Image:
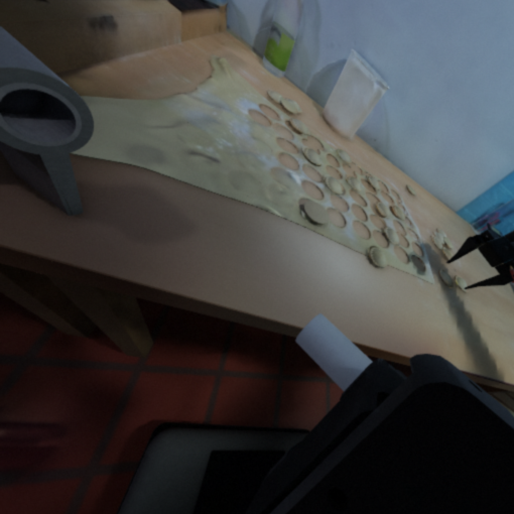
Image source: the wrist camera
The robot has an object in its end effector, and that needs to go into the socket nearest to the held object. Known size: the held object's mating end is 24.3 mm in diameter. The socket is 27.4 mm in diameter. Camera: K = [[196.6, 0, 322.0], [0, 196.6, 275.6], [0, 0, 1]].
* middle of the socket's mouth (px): (42, 117)
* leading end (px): (308, 327)
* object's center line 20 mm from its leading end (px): (331, 349)
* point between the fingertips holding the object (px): (390, 392)
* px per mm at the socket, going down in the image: 2.1
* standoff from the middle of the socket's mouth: 189.4 mm
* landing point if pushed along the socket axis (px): (56, 112)
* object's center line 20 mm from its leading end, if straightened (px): (330, 346)
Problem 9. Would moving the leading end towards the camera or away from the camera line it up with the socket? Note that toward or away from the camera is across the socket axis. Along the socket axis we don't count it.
towards
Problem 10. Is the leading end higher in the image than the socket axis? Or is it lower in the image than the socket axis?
higher
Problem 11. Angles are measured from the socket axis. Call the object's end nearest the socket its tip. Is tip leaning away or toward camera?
away
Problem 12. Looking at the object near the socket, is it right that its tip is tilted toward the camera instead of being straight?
No
